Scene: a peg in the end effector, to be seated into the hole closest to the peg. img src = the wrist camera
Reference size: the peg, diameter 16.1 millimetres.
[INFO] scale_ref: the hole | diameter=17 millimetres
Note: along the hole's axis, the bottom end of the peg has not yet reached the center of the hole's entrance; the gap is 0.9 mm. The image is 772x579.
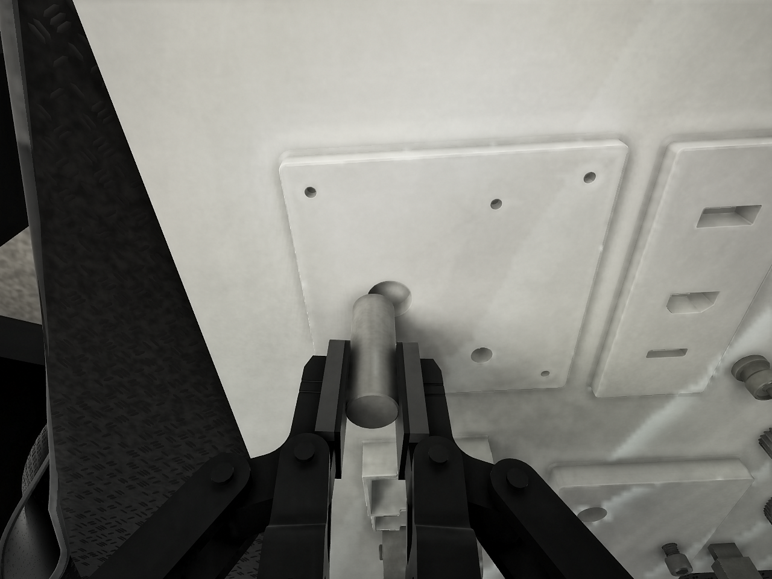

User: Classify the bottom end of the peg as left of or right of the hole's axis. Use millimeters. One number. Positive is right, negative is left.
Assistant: -6

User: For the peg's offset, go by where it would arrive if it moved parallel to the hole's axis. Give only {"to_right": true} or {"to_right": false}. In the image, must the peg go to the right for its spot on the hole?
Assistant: {"to_right": true}

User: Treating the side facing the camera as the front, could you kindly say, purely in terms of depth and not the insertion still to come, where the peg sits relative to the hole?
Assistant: Behind it

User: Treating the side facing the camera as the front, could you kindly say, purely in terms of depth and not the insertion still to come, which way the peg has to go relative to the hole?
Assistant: Toward the front
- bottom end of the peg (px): x=373, y=309
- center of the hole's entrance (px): x=389, y=299
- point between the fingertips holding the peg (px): x=372, y=375
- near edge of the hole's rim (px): x=389, y=281
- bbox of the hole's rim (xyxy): [367, 281, 411, 317]
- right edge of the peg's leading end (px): x=394, y=309
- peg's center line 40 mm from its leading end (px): x=372, y=388
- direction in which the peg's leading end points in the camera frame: [-0.02, -0.58, 0.82]
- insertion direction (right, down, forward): [-0.02, -0.58, 0.81]
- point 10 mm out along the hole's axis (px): x=390, y=316
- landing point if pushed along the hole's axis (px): x=373, y=308
